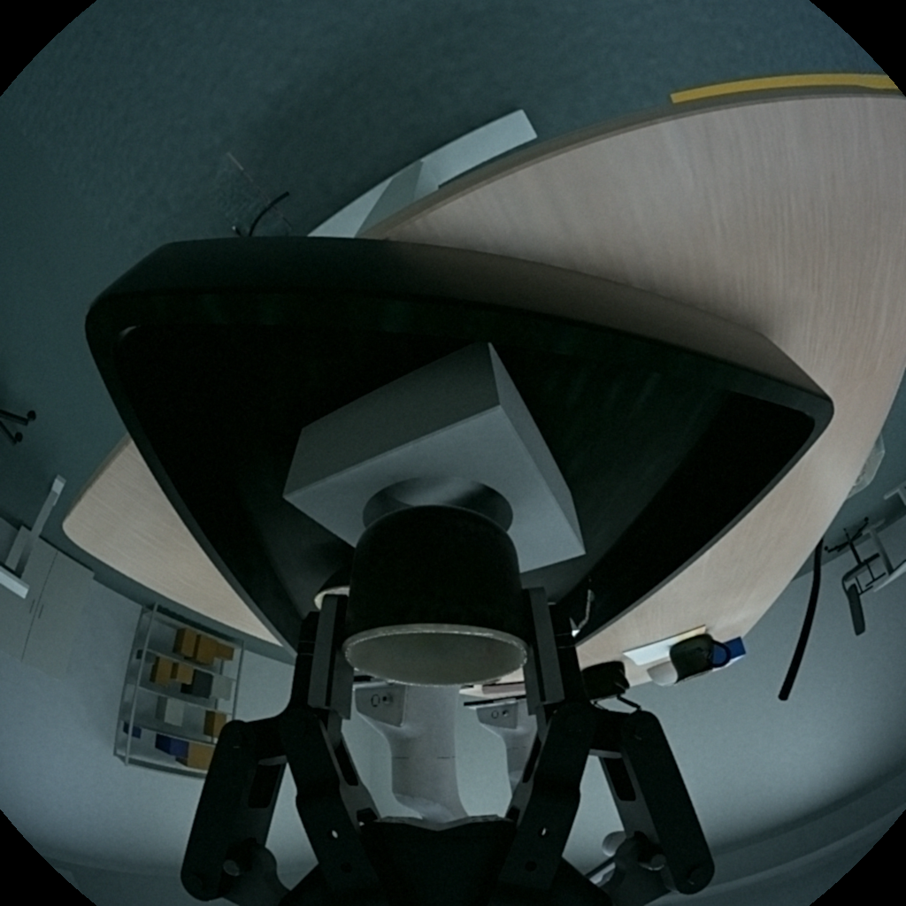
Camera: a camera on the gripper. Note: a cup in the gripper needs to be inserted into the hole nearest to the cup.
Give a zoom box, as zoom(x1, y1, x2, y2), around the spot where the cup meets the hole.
zoom(270, 390, 650, 770)
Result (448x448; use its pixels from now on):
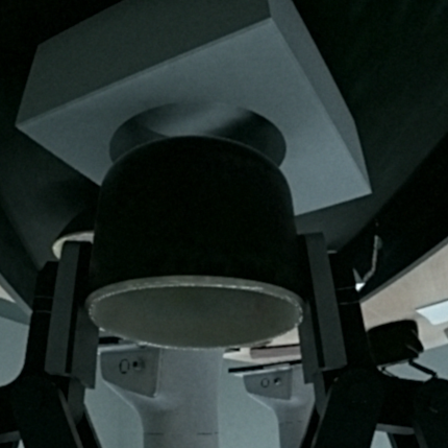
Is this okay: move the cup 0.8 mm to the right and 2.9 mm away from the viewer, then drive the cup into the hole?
Not yet. Tilt the cup's back end 6° away from the viewer, pivoting on its leading end. Then make that move, and slide it straight in.
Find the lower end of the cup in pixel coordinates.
(195, 185)
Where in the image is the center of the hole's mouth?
(197, 157)
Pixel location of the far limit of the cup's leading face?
(196, 227)
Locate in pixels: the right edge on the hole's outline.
(286, 155)
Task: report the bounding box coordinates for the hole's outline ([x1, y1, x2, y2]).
[109, 101, 285, 197]
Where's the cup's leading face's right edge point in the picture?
(279, 185)
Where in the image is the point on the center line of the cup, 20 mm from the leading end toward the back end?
(195, 243)
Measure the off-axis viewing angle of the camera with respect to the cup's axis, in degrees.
56
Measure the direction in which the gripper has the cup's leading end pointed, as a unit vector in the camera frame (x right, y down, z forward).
[-0.01, -0.67, 0.74]
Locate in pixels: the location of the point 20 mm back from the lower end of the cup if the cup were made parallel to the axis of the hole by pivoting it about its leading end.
(196, 246)
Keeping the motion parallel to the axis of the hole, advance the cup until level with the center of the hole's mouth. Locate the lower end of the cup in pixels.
(195, 152)
